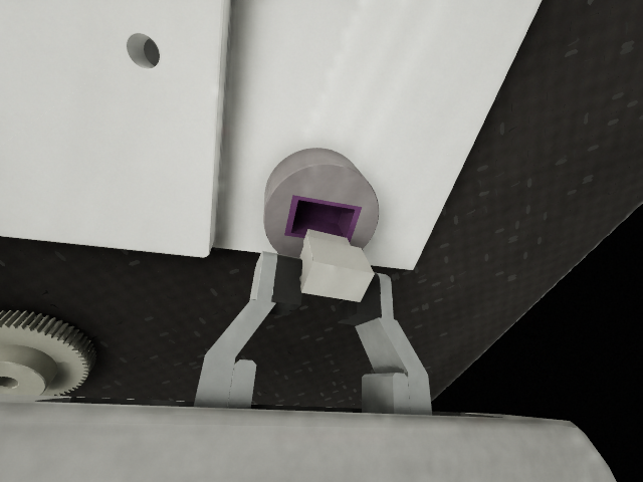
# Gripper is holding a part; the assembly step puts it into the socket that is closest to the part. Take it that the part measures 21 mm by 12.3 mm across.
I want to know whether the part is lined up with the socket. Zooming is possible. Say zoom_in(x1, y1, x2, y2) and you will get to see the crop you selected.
zoom_in(240, 150, 370, 280)
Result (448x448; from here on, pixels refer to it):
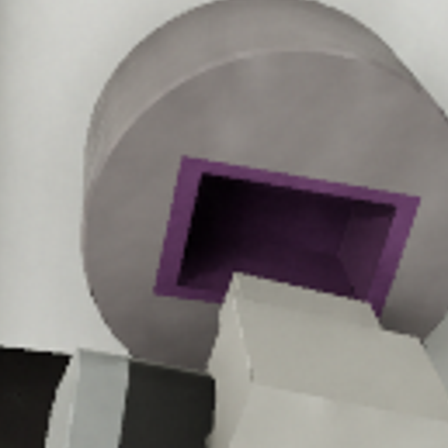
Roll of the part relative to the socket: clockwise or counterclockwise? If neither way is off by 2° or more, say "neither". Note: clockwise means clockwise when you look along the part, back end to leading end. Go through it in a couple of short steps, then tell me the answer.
Across its leading end, its midline runs from (223, 302) to (357, 332)
Matched to the socket, that would run from (221, 308) to (359, 327)
So it's rolled about 5° clockwise
So: Clockwise
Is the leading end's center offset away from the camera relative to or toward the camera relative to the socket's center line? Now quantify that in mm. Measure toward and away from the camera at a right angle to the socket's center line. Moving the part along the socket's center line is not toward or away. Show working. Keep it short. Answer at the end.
Leading end at (292, 318), socket at (286, 246)
Gap along the axis ≈ 7.4 mm
Pushed straight in, it lands at (282, 286)
Its miss has a component of 37.5 px away from the camera
Scale that way ≈ 7.23 px/mm
Offset = 37.5 / 7.23 = 5.2 mm
So: Away, 5.2 mm
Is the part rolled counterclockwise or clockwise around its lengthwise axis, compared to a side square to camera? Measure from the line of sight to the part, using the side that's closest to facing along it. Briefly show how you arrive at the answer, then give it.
Across its leading end, its midline runs from (223, 302) to (357, 332)
Square to the camera, that would run from (223, 340) to (360, 295)
So it's rolled about 35° clockwise
So: Clockwise
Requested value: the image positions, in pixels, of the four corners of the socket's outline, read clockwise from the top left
(201, 172), (397, 205), (362, 312), (176, 286)
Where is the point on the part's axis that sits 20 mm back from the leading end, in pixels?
(326, 421)
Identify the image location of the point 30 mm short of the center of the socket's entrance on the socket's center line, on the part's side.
(335, 392)
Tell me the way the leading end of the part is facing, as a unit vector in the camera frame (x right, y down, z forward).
[-0.16, -0.50, 0.85]
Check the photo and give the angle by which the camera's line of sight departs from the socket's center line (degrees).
29°
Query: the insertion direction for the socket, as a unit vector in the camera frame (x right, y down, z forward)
[-0.15, -0.51, 0.85]
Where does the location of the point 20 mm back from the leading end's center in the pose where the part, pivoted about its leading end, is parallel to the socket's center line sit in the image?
(324, 423)
